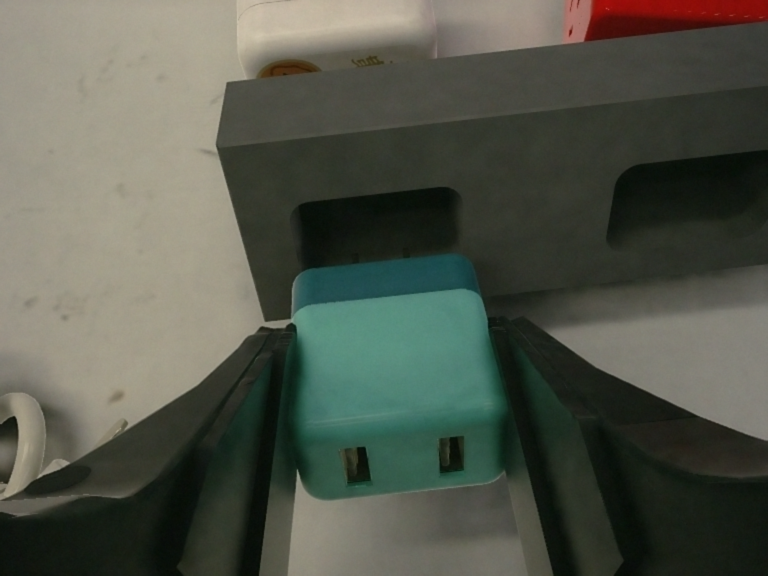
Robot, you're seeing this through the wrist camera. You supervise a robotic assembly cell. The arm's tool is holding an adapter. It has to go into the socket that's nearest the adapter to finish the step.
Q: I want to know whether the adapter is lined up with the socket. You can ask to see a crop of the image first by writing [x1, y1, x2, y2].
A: [190, 106, 660, 576]
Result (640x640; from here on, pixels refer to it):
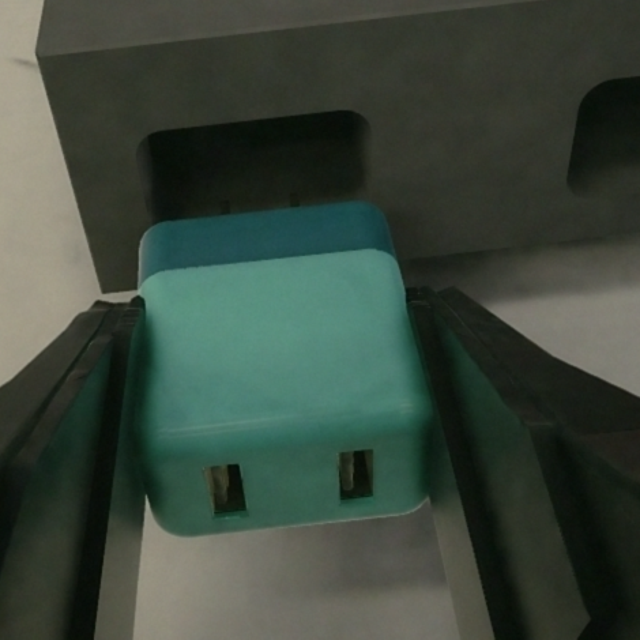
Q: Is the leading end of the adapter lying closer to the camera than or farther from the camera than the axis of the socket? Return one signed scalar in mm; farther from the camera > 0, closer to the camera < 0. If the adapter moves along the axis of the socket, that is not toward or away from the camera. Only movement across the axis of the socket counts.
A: 4
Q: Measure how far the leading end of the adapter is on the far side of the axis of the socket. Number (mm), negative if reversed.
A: 4
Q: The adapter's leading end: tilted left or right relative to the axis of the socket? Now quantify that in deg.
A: 1 deg right
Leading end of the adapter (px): (259, 204)
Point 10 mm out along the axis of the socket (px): (262, 216)
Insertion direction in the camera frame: [-0.08, -0.67, 0.74]
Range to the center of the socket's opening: 17.7 cm
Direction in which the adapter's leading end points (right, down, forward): [-0.07, -0.67, 0.74]
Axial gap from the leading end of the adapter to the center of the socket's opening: 2 mm
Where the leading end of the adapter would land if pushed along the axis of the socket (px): (259, 198)
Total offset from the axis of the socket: 4 mm
